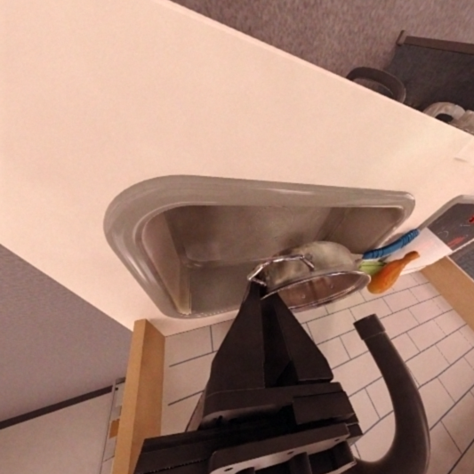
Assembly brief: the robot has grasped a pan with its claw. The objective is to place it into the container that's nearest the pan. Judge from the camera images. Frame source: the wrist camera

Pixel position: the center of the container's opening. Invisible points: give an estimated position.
(290, 269)
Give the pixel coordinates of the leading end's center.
(300, 266)
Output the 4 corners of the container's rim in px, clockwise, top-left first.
(107, 203), (417, 207), (335, 285), (181, 322)
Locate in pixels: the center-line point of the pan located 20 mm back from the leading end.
(306, 286)
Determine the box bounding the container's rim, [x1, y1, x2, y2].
[107, 203, 417, 322]
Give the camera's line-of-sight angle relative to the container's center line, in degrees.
64.3°
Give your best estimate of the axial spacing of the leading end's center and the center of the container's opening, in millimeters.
9.1 mm
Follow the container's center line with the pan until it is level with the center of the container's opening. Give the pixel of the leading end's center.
(296, 258)
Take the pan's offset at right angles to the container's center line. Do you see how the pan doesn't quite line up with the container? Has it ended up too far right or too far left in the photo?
It's ended up too far right.
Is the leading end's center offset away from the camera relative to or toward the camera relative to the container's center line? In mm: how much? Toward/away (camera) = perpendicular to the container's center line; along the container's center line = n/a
Hard to tell from this view: probably between 20.0 mm toward and 9.0 mm toward. I'd look again from closer, or from another side.
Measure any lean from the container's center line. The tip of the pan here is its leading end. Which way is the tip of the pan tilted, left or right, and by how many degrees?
Right, 7.7 degrees
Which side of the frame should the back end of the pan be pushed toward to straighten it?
Right
